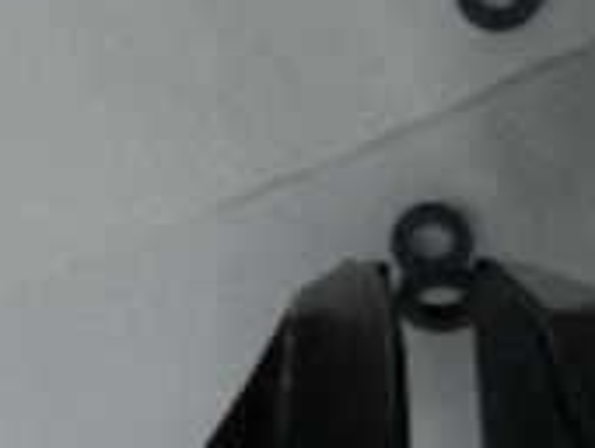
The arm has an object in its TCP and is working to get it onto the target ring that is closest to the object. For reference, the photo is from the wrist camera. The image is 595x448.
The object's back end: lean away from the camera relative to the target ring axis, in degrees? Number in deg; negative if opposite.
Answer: +24

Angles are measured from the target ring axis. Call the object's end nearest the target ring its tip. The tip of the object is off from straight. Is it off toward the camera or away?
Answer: toward

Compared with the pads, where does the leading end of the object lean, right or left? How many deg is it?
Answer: Unclear from this view: somewhere between 34 degrees left and 6 degrees right. I'd look again from closer, or from another side.
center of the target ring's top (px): (431, 246)
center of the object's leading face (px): (440, 289)
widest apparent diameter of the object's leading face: 91 px
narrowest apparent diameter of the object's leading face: 60 px
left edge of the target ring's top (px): (390, 250)
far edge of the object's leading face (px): (444, 318)
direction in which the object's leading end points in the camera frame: [0.04, -0.65, 0.76]
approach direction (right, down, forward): [0.05, -0.28, 0.96]
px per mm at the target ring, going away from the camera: 8.1
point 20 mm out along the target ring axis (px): (440, 324)
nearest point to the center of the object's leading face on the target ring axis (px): (436, 288)
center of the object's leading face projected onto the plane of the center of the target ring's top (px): (435, 246)
